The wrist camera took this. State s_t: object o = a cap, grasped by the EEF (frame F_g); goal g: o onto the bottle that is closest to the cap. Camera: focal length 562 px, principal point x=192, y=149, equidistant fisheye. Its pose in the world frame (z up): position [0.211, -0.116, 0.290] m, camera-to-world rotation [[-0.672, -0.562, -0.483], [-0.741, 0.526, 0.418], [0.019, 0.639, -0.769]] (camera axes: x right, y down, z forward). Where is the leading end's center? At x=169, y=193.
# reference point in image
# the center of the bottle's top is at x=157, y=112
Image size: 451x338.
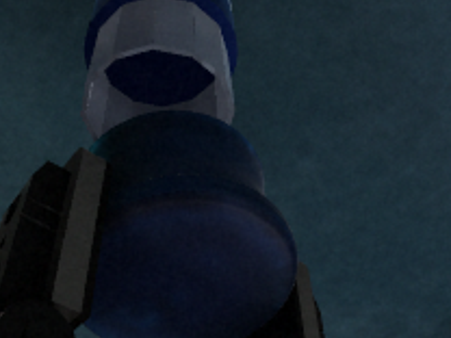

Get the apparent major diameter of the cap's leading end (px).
190
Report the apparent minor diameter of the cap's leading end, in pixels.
153
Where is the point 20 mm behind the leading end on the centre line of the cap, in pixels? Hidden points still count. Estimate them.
x=177, y=248
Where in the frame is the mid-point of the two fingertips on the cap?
x=177, y=248
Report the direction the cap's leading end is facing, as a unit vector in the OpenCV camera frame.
[-0.12, -0.53, 0.84]
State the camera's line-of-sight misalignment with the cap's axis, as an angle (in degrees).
37
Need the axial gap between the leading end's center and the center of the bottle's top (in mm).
17.9
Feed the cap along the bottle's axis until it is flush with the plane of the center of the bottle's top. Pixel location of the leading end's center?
x=170, y=146
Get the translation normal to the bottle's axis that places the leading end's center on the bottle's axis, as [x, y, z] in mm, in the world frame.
[10.5, -5.5, 0.0]
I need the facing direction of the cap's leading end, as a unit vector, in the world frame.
[-0.03, 0.16, -0.99]
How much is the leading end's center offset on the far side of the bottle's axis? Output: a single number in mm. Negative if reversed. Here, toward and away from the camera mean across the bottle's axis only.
+11.3
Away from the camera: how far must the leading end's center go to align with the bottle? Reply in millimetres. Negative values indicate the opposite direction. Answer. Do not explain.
-11.3
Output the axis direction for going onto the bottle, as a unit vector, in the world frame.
[0.00, 0.00, -1.00]
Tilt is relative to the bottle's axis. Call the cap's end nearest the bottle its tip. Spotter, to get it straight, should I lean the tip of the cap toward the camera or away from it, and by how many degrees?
Toward the camera, 8°
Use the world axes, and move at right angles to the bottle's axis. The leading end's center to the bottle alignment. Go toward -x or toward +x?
+x
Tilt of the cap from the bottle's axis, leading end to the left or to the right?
Left
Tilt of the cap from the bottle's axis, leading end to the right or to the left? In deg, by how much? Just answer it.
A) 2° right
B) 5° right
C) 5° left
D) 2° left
C
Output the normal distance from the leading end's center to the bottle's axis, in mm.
11.8
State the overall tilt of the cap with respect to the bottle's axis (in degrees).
9
